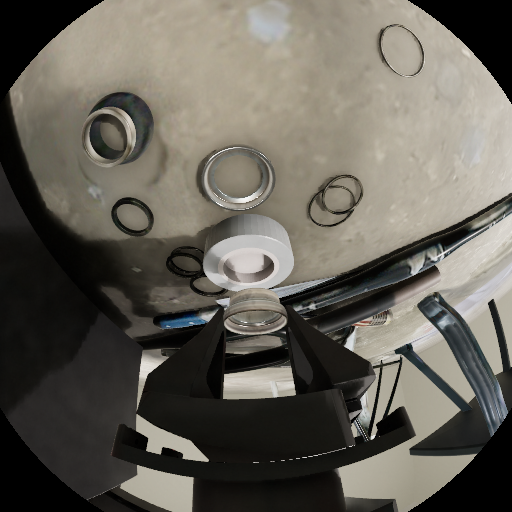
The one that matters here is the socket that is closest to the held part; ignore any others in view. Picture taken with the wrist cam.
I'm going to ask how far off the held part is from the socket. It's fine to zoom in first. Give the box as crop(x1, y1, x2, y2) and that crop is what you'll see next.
crop(190, 230, 310, 350)
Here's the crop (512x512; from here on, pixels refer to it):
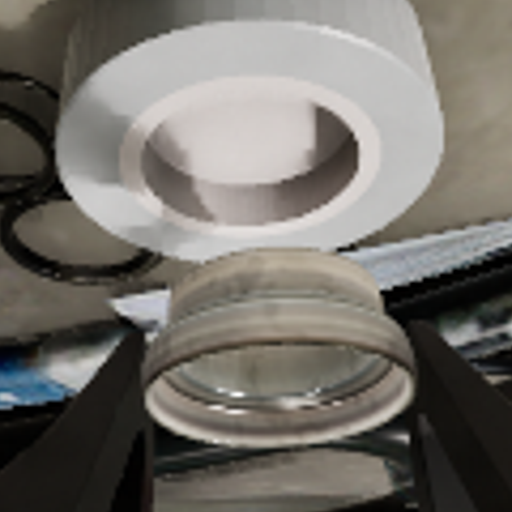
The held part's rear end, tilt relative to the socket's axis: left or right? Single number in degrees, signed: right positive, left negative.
-1
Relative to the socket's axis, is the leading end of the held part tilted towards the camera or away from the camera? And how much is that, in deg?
Away, 1°
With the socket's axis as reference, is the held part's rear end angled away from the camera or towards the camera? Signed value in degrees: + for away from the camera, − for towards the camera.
-1
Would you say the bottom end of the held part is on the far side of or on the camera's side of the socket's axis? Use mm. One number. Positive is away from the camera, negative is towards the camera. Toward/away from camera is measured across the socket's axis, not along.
-5.0
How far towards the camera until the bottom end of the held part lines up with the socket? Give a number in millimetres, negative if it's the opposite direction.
-5.0
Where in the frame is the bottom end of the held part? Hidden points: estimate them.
(274, 301)
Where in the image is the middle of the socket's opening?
(250, 165)
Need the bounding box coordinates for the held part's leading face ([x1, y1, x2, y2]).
[168, 244, 379, 347]
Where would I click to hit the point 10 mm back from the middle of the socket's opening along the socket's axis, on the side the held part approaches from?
(253, 210)
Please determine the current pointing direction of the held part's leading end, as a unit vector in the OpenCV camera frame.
[-0.05, -0.75, 0.66]
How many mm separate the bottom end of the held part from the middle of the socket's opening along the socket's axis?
31.5 mm
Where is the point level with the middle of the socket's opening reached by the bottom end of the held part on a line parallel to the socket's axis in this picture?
(263, 148)
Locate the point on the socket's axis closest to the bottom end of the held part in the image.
(259, 316)
